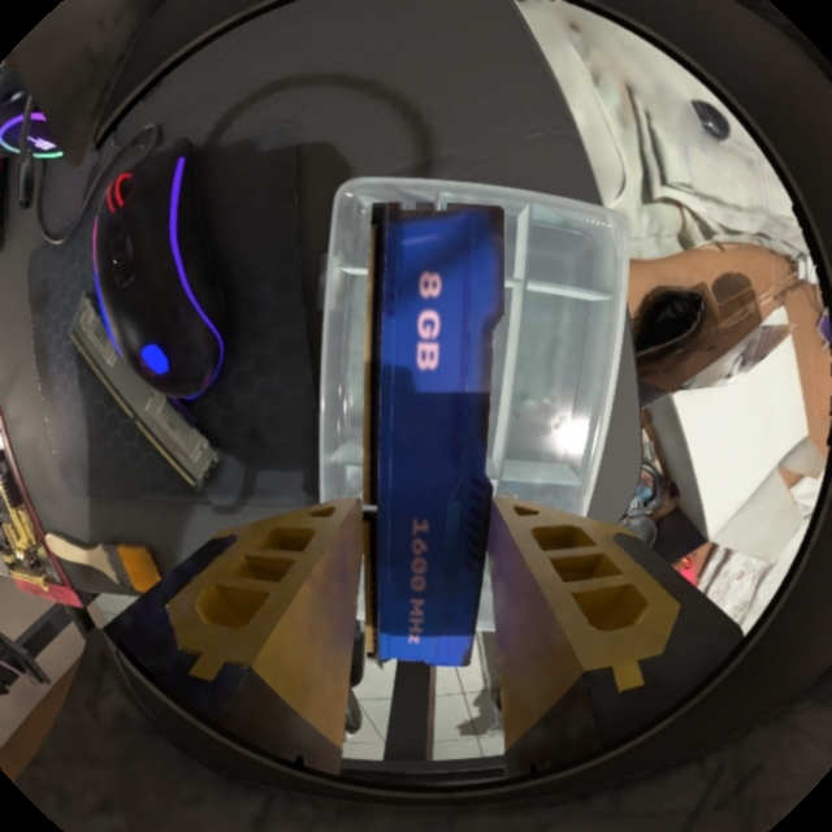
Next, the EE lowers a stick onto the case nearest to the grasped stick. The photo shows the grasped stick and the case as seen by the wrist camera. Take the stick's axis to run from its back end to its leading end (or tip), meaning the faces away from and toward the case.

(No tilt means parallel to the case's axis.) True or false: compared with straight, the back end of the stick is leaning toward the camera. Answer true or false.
true

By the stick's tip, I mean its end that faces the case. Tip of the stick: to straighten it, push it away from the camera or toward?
Toward

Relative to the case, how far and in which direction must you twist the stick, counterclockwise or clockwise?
Twist it 3° clockwise.

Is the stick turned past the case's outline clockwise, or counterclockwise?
counterclockwise

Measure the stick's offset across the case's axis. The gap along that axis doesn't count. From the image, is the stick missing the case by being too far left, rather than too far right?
Yes

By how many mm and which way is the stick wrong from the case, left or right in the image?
8.3 mm left
